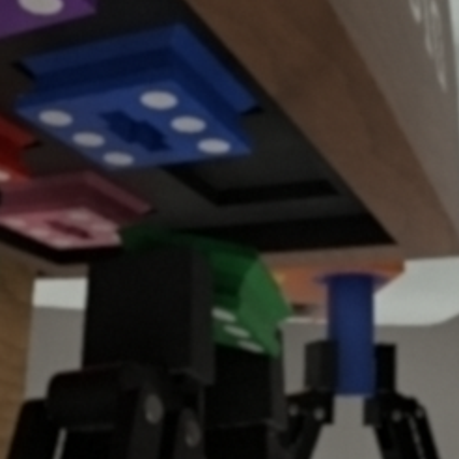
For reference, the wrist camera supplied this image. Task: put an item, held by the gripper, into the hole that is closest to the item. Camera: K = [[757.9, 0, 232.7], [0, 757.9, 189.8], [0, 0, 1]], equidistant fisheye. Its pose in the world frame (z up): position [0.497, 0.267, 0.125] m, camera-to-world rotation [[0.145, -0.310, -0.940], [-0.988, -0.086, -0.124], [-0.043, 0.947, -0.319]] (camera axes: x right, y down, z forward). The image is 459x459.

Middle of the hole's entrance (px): [252, 180]
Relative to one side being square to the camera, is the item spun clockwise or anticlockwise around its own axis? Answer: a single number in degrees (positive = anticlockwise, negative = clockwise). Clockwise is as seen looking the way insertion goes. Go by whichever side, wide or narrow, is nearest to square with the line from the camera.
25
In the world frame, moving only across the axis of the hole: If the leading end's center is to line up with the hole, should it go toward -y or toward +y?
-y
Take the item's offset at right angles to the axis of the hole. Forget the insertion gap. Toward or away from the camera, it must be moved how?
Away from the camera
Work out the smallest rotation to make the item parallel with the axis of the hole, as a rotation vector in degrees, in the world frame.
[17, -3, 0]
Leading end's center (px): [213, 262]
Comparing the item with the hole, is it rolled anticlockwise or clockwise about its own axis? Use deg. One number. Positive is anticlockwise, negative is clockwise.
-5
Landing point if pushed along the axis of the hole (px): [218, 162]
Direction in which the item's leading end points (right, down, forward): [0.32, -0.87, 0.38]
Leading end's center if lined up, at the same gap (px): [248, 274]
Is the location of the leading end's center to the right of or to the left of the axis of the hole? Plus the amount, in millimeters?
Left, 6 mm
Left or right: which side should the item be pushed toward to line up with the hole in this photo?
right
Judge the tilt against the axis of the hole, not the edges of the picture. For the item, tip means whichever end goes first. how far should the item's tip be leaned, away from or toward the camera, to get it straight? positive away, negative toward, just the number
-5°
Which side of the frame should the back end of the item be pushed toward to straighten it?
Right
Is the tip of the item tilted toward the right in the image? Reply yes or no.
yes
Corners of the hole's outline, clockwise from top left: [151, 163], [296, 145], [343, 195], [216, 207]
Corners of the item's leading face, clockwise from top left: [126, 219], [260, 246], [294, 301], [177, 274]
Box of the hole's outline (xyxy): [151, 145, 343, 207]
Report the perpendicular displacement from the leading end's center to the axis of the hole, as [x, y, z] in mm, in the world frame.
[-7.7, -7.4, 0.0]
